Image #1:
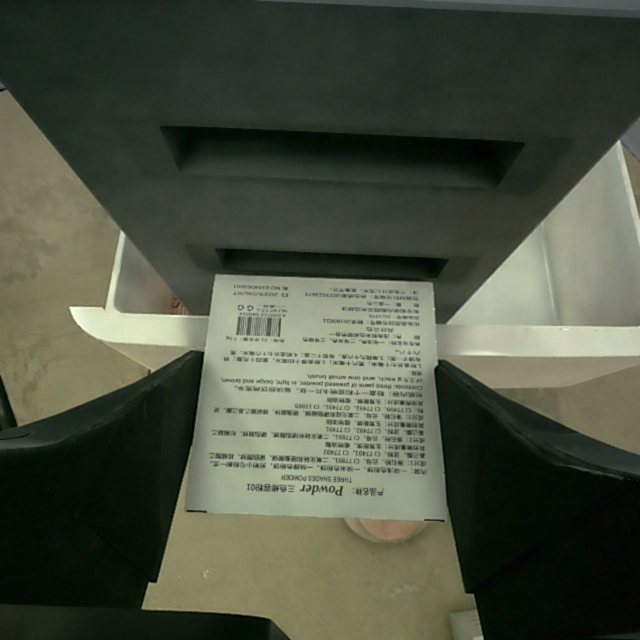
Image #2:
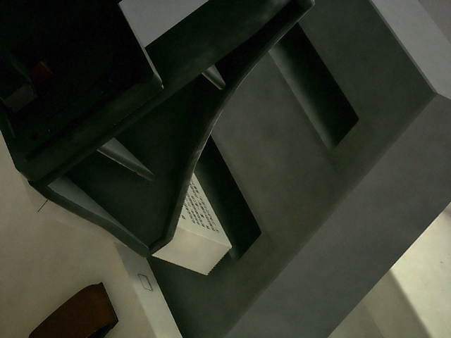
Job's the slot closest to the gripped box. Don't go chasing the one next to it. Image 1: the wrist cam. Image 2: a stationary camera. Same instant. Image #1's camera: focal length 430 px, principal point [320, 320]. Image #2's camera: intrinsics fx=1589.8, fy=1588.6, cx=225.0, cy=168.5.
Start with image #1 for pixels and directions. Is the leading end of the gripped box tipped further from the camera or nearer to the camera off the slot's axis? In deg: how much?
2 deg further
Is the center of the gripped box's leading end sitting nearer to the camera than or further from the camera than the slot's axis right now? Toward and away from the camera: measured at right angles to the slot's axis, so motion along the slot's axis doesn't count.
further
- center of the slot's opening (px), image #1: [331, 263]
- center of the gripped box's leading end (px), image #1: [323, 286]
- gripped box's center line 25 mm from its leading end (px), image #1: [321, 351]
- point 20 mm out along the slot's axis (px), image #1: [328, 318]
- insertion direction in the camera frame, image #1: [0.04, -0.95, 0.32]
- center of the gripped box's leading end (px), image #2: [184, 191]
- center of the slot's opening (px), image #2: [211, 177]
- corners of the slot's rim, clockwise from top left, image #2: [190, 96], [262, 232], [234, 264], [166, 127]
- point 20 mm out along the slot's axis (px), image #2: [170, 161]
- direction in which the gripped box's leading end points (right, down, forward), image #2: [0.71, 0.30, 0.63]
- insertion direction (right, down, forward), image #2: [0.73, 0.29, 0.62]
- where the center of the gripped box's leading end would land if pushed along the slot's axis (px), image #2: [192, 194]
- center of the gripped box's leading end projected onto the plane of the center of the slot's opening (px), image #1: [324, 276]
